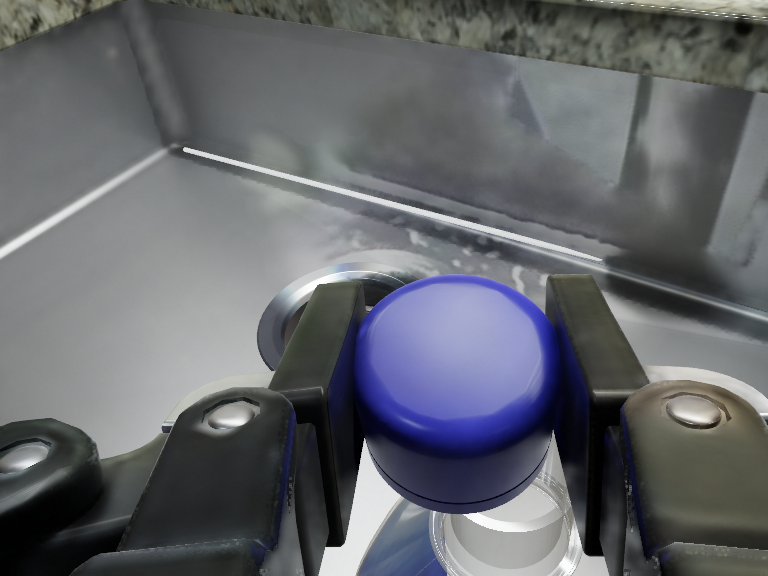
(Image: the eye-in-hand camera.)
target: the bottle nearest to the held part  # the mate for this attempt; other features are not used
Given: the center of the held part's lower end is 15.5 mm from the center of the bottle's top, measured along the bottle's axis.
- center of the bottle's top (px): (508, 466)
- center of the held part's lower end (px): (456, 424)
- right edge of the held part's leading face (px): (550, 427)
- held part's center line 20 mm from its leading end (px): (453, 354)
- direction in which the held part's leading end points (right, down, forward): [0.10, 0.65, 0.75]
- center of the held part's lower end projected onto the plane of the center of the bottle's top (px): (459, 477)
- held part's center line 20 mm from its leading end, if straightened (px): (452, 339)
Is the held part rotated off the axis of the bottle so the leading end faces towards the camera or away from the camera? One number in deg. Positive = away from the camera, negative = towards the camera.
8
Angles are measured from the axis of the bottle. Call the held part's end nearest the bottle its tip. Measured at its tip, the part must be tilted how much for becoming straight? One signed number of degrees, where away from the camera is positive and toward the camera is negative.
-8°
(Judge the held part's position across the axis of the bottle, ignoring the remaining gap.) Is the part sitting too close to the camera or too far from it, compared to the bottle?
Too close
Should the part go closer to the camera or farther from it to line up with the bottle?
Farther
